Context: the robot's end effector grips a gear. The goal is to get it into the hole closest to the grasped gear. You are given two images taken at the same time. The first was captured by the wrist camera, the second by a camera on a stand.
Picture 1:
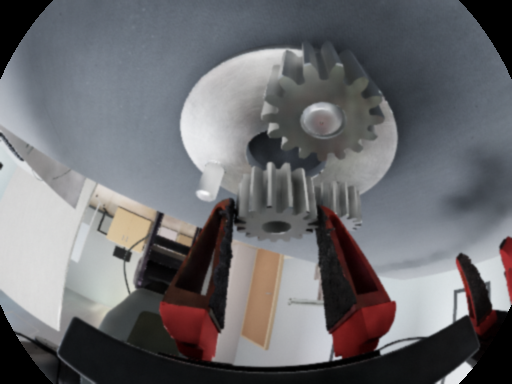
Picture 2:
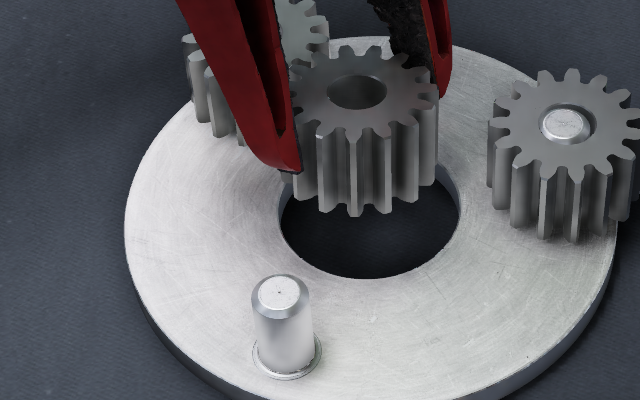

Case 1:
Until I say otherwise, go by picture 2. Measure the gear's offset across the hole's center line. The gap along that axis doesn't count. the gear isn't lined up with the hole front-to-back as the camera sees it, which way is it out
forward, toward the camera
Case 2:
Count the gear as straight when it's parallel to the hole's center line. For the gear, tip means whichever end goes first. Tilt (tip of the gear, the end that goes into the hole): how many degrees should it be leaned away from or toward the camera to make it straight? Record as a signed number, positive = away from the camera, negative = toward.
9°
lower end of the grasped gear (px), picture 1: (276, 187)
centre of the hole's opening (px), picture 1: (285, 159)
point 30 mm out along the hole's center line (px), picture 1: (280, 202)
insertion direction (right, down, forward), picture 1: [0.18, -0.86, 0.48]
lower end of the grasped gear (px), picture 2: (358, 166)
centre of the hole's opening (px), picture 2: (368, 206)
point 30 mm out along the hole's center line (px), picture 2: (364, 133)
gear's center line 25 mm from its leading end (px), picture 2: (356, 91)
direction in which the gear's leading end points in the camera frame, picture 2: [0.03, 0.76, 0.65]
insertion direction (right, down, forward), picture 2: [0.06, 0.65, 0.76]
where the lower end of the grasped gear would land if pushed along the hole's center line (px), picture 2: (361, 215)
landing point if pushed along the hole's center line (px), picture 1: (279, 159)
